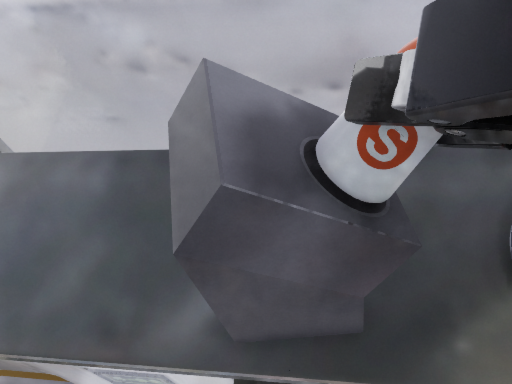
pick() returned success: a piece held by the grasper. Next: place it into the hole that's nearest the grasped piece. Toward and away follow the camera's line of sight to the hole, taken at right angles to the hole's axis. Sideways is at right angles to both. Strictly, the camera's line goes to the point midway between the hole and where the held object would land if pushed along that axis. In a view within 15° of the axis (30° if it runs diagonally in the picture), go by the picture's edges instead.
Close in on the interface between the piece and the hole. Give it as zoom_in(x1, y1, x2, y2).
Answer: zoom_in(300, 90, 450, 240)
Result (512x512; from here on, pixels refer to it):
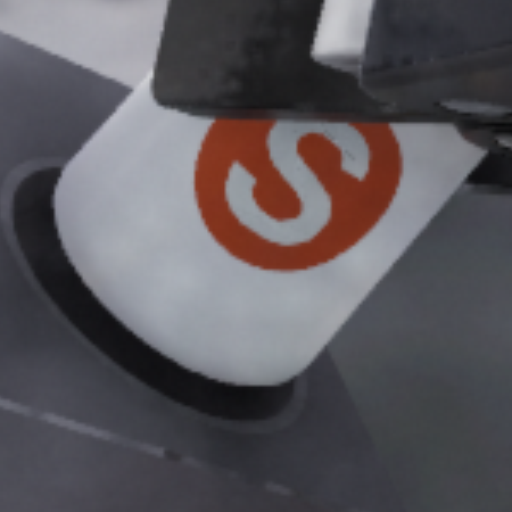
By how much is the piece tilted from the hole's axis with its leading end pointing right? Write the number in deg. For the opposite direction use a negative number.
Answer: 0
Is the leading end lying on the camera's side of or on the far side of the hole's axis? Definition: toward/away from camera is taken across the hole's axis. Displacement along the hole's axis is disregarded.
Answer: Far side
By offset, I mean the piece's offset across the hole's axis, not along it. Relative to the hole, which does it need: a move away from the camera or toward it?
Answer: toward
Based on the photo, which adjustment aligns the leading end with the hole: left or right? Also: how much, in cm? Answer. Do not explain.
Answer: Left, 0.1 cm
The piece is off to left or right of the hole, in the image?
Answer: Right
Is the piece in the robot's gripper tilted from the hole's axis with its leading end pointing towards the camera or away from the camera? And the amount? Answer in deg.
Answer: 0 deg
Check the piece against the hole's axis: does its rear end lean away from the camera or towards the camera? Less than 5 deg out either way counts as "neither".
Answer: neither
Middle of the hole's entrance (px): [156, 288]
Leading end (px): [168, 284]
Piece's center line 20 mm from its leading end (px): [280, 156]
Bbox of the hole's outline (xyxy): [12, 168, 294, 421]
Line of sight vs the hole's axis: 64 deg
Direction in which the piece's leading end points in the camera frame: [-0.50, 0.67, 0.55]
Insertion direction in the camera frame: [-0.50, 0.66, 0.56]
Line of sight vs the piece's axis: 65 deg
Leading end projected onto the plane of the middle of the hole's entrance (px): [165, 287]
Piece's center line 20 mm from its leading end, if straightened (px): [281, 157]
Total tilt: 1 deg
